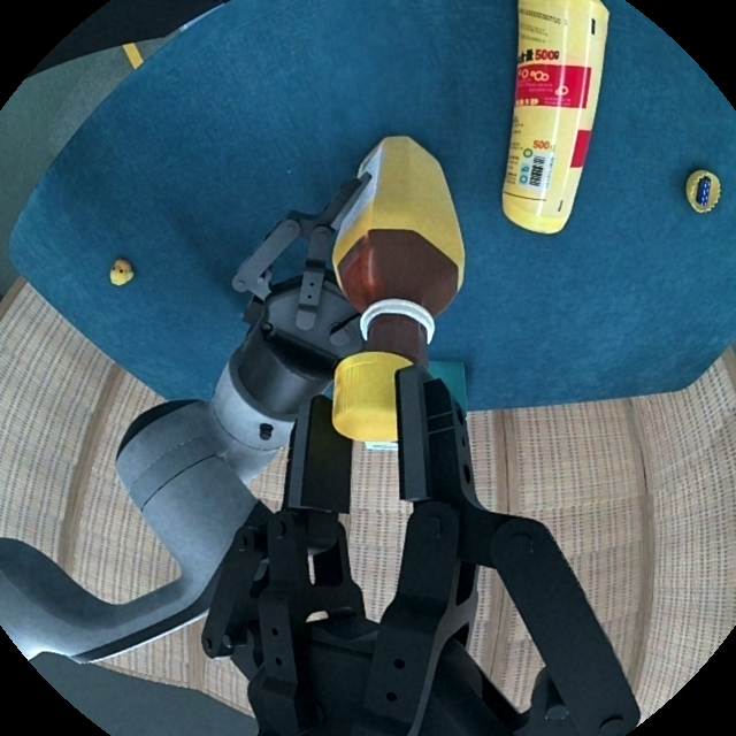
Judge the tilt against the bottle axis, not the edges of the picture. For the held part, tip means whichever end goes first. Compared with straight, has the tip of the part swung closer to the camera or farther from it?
farther
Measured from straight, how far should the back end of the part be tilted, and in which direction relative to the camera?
2°, away from the camera
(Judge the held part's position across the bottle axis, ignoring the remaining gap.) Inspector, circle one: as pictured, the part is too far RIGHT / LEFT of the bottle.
Left
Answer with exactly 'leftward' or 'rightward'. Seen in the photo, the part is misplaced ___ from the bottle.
leftward
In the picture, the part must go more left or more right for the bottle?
More right
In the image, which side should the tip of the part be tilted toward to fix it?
Right
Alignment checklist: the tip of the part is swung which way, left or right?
left
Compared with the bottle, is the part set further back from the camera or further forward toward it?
Further forward
